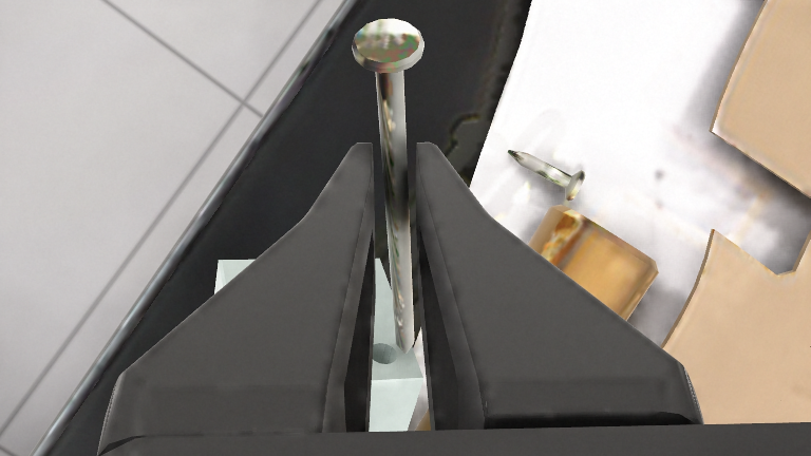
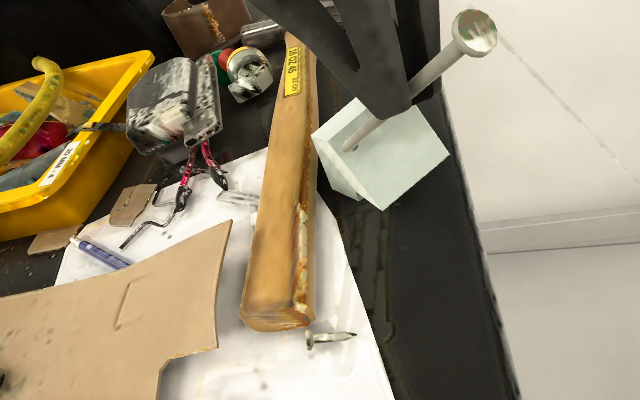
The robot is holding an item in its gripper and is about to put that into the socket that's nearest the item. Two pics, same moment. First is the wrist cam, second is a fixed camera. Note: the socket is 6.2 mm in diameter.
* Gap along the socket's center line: 0.6 mm
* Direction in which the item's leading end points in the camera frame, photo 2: [-0.25, 0.15, 0.96]
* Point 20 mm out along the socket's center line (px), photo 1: [402, 283]
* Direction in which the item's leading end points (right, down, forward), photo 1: [0.03, 0.60, 0.80]
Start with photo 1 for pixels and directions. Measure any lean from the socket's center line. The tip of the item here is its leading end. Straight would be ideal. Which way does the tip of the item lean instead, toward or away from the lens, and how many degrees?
Away from the lens, 18.8°
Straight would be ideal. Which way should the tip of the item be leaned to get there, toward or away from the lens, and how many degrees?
Toward the lens, 18.8°
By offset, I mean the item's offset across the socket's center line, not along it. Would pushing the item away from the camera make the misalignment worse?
Yes
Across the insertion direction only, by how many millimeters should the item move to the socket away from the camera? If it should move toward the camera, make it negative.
-1.7 mm
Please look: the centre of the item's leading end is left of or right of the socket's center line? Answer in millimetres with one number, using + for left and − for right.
-4.5
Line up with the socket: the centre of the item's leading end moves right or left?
Left
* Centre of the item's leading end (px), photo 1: [405, 352]
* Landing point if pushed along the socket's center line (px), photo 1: [404, 354]
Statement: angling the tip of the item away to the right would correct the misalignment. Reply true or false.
false
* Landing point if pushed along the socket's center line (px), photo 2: [341, 150]
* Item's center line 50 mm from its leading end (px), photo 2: [394, 104]
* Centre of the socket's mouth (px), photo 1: [383, 353]
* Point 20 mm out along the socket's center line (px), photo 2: [364, 148]
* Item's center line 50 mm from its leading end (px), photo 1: [397, 208]
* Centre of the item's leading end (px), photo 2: [342, 151]
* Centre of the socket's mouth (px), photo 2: [351, 144]
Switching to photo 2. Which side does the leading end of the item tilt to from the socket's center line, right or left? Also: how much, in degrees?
Left, 5.6 degrees
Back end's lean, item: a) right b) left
a
